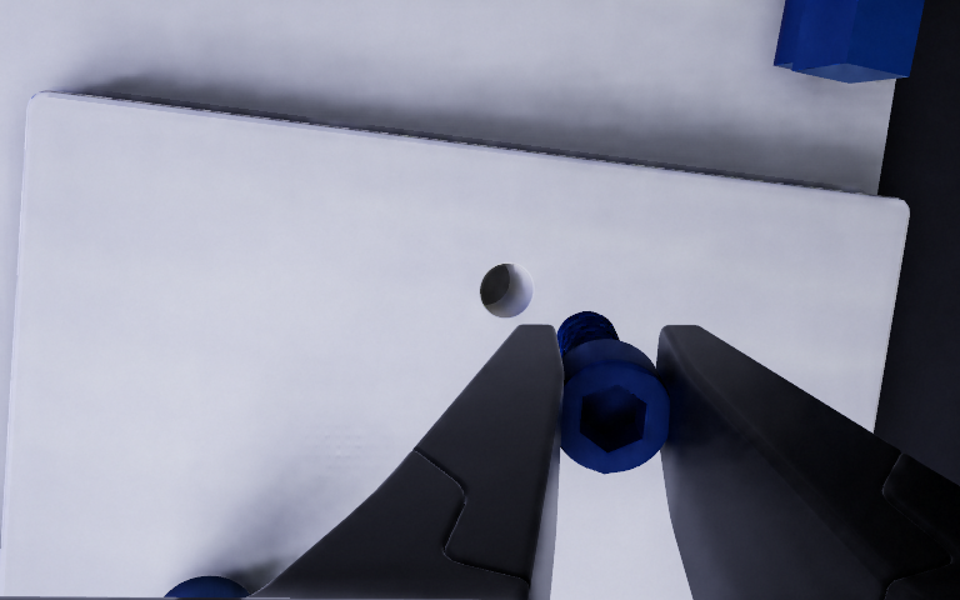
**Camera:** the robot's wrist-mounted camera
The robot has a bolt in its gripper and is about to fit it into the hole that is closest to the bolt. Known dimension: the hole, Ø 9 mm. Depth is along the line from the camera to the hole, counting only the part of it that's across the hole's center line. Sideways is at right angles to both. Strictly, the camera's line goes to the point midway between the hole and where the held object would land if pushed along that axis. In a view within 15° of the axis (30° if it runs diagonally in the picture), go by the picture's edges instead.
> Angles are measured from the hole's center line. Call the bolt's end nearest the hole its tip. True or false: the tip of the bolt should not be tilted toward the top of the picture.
True
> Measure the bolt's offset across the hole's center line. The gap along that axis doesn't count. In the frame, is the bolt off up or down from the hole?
down
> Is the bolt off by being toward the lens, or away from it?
Away from the lens, 1.4 mm.
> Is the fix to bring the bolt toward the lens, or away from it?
Toward the lens, 1.4 mm.
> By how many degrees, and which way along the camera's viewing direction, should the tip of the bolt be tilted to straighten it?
10° toward the camera
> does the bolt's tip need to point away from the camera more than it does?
no
